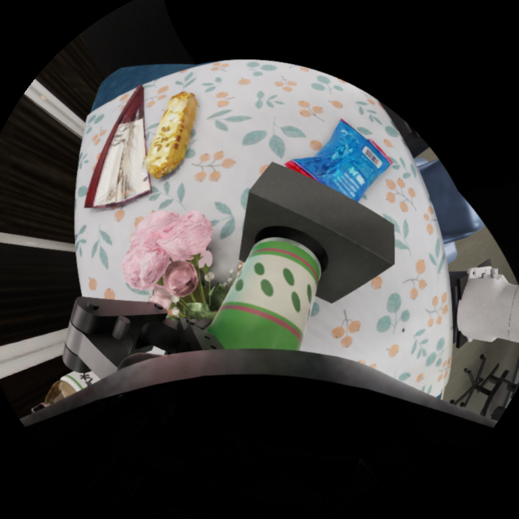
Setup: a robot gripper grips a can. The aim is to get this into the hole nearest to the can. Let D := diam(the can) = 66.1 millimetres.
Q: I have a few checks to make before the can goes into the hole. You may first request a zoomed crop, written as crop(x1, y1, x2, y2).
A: crop(190, 190, 360, 360)
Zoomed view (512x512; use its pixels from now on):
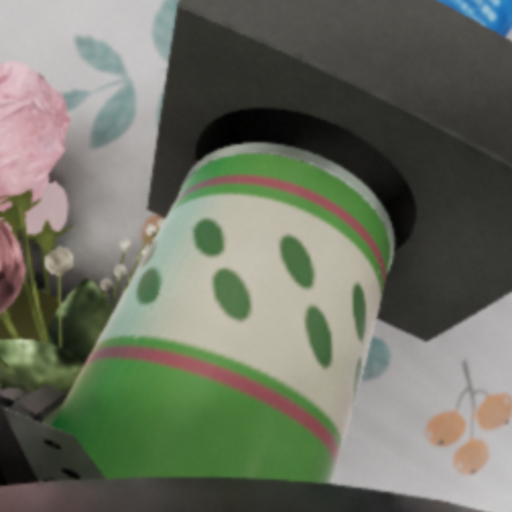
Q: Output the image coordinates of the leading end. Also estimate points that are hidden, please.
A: (285, 228)
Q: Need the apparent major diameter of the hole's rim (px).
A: 233 px
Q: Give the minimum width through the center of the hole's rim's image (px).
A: 132 px
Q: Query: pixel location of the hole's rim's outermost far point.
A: (280, 244)
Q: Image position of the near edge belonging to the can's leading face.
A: (316, 153)
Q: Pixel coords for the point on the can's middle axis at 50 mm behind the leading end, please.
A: (228, 372)
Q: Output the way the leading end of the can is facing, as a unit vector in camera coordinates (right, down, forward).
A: [0.36, -0.70, 0.61]
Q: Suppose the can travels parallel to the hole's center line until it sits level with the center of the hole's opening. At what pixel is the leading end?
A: (296, 202)
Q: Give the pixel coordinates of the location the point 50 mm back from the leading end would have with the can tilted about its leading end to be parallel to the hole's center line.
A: (217, 379)
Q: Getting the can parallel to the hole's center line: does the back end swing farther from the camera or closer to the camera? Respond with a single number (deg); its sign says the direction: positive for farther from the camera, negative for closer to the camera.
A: 9
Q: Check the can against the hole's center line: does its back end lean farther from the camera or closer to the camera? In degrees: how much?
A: Closer, 9 degrees
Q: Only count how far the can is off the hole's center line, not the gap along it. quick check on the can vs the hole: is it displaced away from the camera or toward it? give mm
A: away from the camera, 5.7 mm
